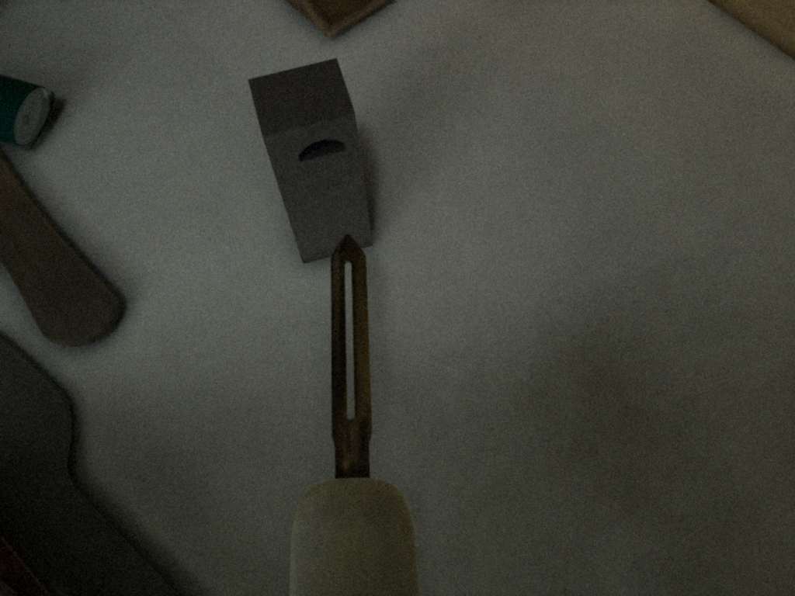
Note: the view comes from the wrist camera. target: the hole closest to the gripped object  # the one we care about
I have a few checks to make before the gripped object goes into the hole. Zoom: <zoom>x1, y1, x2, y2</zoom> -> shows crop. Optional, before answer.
<zoom>170, 110, 440, 380</zoom>
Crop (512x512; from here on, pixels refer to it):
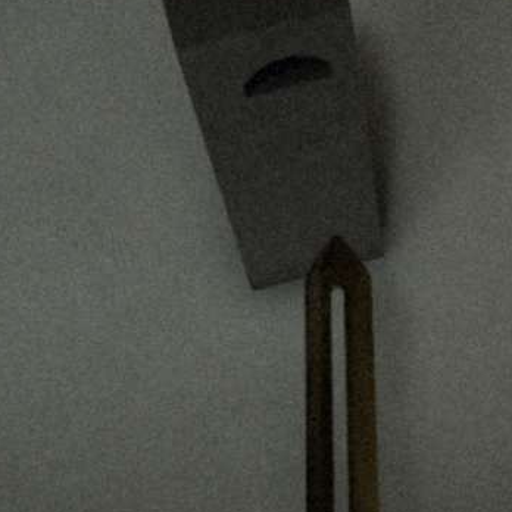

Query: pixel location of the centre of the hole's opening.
x=286, y=72

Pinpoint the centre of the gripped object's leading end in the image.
x=336, y=235

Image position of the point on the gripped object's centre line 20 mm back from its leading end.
x=338, y=354

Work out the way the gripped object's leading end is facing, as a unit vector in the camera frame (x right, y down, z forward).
[-0.05, -0.89, 0.46]

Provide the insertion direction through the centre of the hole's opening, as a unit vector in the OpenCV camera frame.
[-0.28, -0.86, 0.43]

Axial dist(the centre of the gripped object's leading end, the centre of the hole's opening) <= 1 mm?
no

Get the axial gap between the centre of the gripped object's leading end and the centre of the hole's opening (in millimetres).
31.3

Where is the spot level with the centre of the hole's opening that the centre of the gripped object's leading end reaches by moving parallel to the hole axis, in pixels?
x=287, y=73

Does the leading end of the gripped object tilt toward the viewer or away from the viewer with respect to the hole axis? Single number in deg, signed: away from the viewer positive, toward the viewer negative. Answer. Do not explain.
2

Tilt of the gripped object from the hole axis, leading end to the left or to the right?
right

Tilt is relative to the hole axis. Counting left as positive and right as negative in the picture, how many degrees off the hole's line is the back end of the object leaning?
13°

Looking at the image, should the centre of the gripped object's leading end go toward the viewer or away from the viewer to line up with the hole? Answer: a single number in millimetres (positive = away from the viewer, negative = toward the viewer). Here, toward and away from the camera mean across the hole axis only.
-0.2
